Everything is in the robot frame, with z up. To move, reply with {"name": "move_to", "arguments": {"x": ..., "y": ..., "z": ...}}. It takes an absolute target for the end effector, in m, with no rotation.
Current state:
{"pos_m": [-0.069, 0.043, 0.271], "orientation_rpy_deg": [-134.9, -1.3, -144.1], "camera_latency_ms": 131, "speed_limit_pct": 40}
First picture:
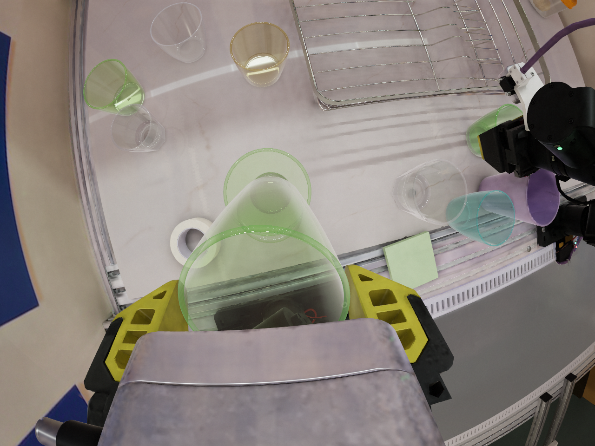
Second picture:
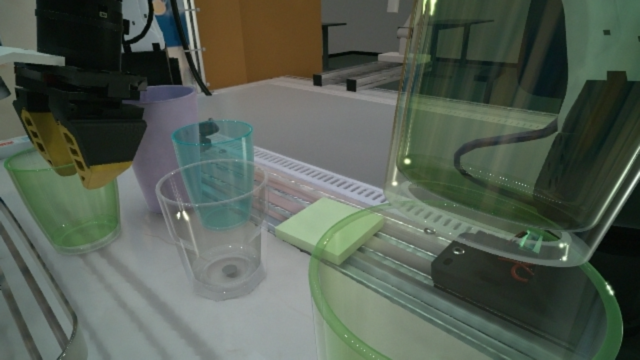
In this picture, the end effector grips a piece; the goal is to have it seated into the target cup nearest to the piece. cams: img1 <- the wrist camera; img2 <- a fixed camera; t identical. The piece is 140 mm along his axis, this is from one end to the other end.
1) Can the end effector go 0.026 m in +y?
{"name": "move_to", "arguments": {"x": -0.069, "y": 0.069, "z": 0.271}}
